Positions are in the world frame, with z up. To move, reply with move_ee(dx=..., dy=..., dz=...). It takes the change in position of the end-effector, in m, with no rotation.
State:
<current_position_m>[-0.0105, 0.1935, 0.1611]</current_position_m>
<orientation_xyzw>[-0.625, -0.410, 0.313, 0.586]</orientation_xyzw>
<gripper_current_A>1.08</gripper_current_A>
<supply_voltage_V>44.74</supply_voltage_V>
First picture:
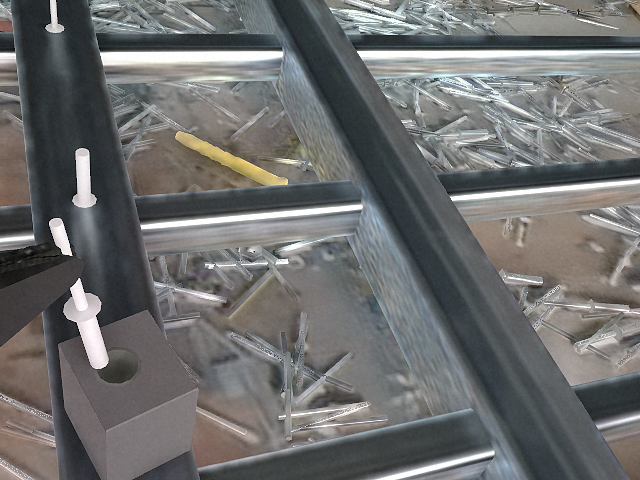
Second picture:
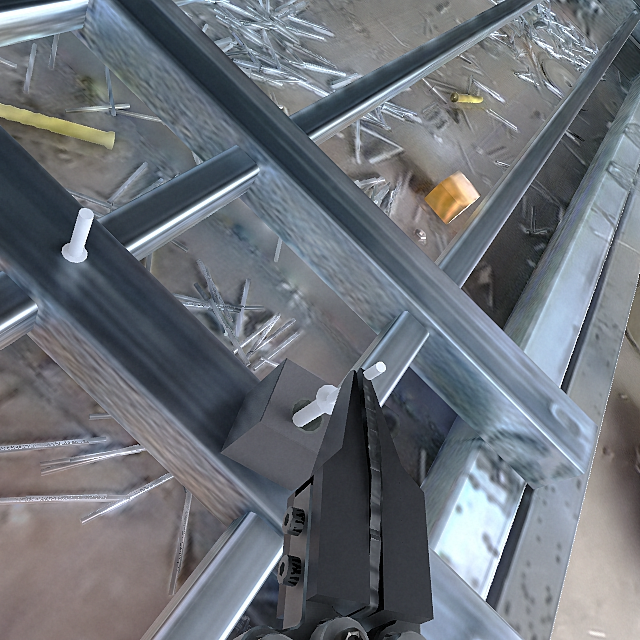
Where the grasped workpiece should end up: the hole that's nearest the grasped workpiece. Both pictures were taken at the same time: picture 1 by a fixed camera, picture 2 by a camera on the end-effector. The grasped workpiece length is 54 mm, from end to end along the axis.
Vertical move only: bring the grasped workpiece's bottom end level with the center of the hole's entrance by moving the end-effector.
move_ee(dx=0.0000, dy=0.0000, dz=-0.0016)
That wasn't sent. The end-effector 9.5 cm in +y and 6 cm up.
move_ee(dx=0.0000, dy=0.0950, dz=0.0600)
